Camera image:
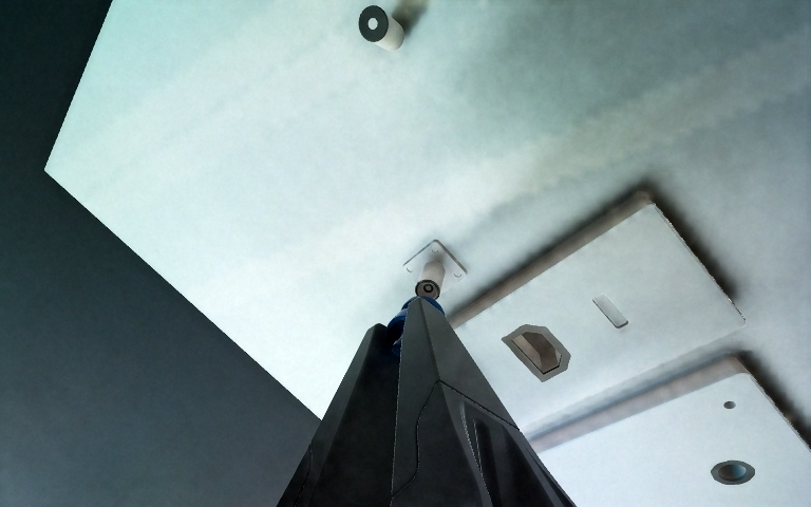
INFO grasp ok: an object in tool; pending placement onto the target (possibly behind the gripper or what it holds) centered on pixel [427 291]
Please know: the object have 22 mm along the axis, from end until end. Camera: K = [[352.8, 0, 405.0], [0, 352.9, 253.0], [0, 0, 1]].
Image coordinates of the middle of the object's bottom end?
(423, 316)

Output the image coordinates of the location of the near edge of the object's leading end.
(430, 296)

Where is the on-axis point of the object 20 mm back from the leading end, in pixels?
(400, 347)

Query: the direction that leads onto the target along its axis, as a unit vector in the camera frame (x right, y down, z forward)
[0.21, -0.39, 0.90]

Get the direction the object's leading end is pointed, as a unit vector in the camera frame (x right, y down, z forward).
[0.36, -0.25, 0.90]

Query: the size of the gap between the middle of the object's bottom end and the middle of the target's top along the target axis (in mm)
6.0 mm

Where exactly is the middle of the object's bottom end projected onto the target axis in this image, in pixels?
(424, 300)

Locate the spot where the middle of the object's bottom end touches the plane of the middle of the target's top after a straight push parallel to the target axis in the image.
(426, 306)

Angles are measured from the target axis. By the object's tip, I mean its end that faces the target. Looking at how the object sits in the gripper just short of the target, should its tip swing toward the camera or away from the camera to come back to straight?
Its tip should swing 4.8° toward the camera.

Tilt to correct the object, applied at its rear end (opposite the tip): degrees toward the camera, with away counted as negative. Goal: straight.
-4.8°

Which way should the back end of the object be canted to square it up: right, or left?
It should be canted right.

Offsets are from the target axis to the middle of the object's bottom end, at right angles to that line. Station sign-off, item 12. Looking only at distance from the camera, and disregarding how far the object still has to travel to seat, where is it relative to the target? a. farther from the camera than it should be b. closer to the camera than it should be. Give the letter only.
a

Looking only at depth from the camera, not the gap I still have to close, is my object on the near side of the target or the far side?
It's on the far side.
